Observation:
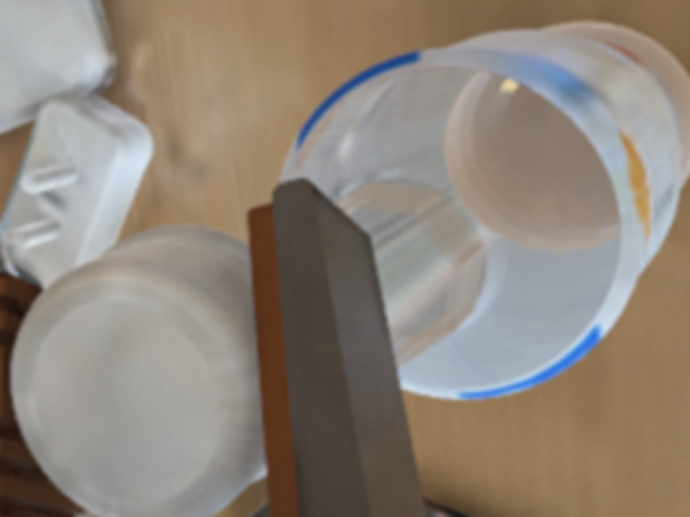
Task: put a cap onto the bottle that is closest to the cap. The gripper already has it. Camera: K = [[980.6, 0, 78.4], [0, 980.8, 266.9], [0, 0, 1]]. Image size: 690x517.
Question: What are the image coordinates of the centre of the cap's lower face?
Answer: (190, 356)

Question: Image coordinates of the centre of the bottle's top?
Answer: (371, 283)

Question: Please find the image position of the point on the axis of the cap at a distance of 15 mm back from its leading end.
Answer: (131, 396)

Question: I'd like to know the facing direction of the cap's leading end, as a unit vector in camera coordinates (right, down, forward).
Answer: [0.49, -0.18, 0.85]

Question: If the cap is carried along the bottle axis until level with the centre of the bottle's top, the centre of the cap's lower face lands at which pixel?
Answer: (309, 282)

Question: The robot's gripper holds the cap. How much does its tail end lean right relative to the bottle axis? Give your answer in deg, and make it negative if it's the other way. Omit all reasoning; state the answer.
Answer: 4.2

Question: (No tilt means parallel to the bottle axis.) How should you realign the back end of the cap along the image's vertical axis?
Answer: Tilt it down

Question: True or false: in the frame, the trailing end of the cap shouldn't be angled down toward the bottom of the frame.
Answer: False

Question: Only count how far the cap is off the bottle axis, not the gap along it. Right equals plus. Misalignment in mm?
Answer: -9 mm

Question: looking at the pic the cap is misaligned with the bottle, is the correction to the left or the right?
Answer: to the right
